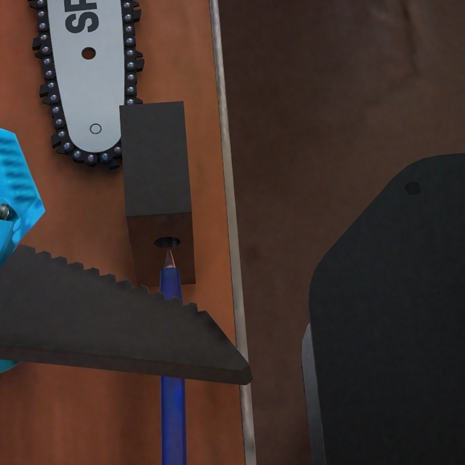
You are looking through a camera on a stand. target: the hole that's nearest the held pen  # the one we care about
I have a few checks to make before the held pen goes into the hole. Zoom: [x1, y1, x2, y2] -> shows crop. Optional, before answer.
[120, 210, 220, 310]
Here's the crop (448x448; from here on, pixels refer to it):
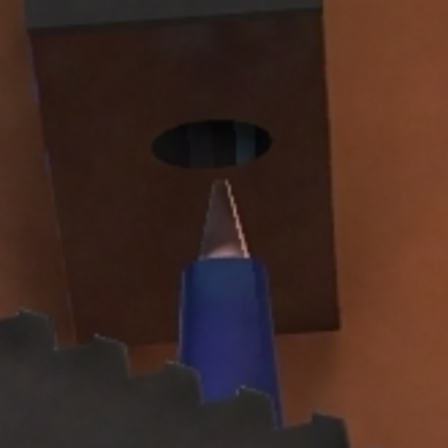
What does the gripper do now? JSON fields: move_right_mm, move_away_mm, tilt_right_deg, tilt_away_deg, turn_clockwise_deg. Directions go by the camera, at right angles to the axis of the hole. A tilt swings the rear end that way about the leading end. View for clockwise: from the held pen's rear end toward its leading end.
{"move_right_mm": -0.5, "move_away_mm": 0.0, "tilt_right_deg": 1, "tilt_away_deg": -4, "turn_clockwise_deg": 0}
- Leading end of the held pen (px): (220, 181)
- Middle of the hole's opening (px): (211, 144)
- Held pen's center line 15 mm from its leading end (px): (229, 346)
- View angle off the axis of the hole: 67°
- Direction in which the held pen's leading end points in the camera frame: [-0.06, -0.94, 0.34]
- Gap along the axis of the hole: 3.5 mm
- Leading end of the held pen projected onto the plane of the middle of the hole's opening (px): (217, 143)
